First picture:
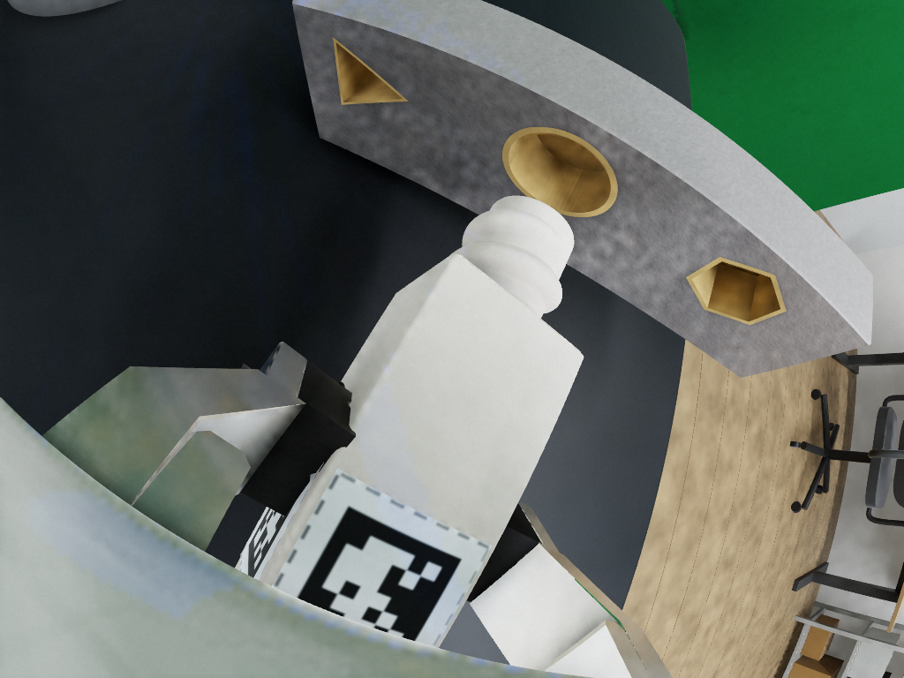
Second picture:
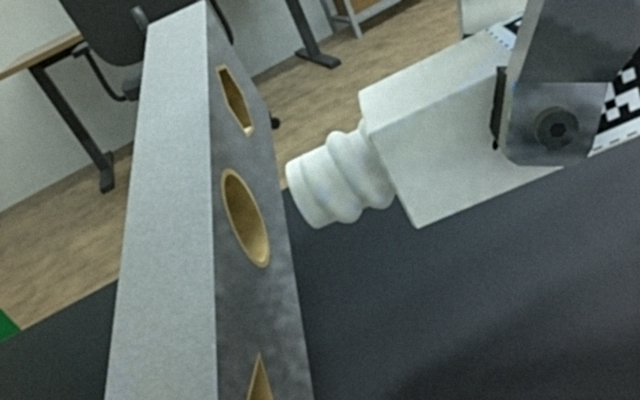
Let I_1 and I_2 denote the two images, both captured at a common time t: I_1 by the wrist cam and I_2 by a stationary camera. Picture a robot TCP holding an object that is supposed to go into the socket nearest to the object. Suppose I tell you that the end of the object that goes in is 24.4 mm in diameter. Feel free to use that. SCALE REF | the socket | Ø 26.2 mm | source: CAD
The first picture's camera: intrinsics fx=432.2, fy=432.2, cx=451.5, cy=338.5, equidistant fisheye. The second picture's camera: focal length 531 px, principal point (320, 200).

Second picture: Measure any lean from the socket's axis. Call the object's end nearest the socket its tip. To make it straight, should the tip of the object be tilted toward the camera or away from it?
The tip should be tilted 4° toward the camera.

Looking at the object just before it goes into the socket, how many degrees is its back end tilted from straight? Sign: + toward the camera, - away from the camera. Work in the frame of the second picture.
+4°

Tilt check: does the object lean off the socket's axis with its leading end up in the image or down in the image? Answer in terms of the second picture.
Down
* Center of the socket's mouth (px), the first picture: (558, 175)
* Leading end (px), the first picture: (532, 228)
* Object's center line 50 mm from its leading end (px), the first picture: (420, 433)
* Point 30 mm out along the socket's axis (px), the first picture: (505, 273)
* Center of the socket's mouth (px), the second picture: (246, 217)
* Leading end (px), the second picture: (302, 196)
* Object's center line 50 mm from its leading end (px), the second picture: (474, 117)
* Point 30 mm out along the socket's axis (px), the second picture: (346, 179)
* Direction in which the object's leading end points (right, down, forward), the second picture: [-0.89, 0.40, 0.22]
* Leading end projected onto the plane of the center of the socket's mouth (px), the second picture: (247, 217)
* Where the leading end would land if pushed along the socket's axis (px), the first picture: (559, 177)
